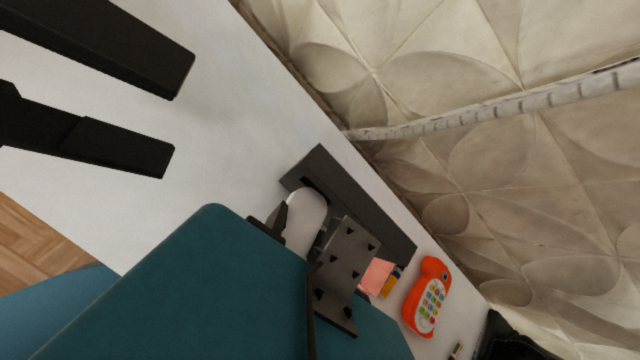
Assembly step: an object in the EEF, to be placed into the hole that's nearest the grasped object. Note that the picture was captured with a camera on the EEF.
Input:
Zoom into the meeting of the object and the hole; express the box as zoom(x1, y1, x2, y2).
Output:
zoom(240, 130, 370, 260)
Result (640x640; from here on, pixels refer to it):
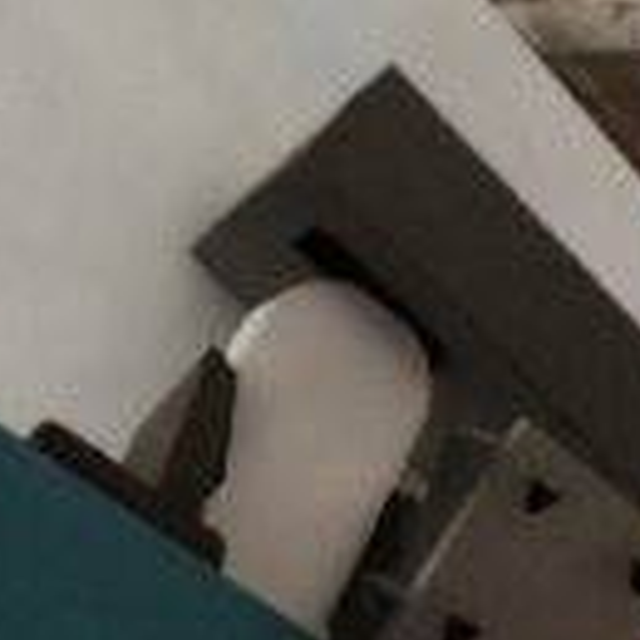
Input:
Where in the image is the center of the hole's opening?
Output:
(375, 305)
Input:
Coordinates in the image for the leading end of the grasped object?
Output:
(367, 313)
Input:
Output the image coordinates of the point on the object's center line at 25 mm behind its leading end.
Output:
(315, 406)
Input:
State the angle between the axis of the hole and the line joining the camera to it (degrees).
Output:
72
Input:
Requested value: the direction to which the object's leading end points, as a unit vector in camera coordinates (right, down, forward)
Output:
[0.42, -0.74, 0.53]
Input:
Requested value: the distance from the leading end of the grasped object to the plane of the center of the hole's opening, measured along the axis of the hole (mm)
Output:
2.8
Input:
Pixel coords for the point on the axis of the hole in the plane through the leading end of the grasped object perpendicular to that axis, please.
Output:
(367, 314)
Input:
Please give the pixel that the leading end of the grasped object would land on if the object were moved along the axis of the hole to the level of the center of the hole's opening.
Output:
(375, 304)
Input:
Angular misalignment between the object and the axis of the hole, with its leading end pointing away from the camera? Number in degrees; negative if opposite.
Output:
+11
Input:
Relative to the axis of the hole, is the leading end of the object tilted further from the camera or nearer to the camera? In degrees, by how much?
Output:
11° further
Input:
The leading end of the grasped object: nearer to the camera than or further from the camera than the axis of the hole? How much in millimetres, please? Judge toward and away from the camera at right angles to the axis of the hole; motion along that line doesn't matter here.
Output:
Can't tell exactly from this view: probably between 4.0 mm nearer and 11.0 mm further. I'd look again from closer, or from another side.
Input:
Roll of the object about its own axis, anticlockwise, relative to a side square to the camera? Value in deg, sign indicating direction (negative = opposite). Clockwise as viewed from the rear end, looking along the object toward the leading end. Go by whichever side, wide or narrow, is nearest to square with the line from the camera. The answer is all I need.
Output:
-18
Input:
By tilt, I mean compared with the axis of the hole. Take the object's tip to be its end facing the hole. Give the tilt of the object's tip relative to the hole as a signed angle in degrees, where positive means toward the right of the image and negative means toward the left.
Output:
-11°
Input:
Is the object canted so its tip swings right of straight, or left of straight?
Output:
Left
